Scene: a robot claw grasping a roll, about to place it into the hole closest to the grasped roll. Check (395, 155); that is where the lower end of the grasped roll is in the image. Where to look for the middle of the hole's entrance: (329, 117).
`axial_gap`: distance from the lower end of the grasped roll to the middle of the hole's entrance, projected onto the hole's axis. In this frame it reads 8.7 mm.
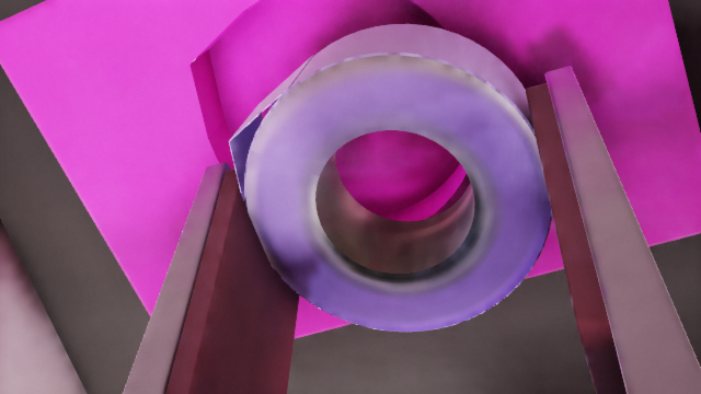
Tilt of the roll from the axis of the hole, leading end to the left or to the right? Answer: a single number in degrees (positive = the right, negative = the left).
+0.1

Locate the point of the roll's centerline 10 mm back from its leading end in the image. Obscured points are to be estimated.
(388, 181)

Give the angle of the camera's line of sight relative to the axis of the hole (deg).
22.2°

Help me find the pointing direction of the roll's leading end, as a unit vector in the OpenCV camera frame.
[0.15, -0.43, 0.89]

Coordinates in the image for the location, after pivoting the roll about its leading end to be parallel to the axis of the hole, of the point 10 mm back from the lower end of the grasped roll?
(388, 181)

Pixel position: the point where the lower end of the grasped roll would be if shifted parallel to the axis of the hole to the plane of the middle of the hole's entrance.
(400, 136)
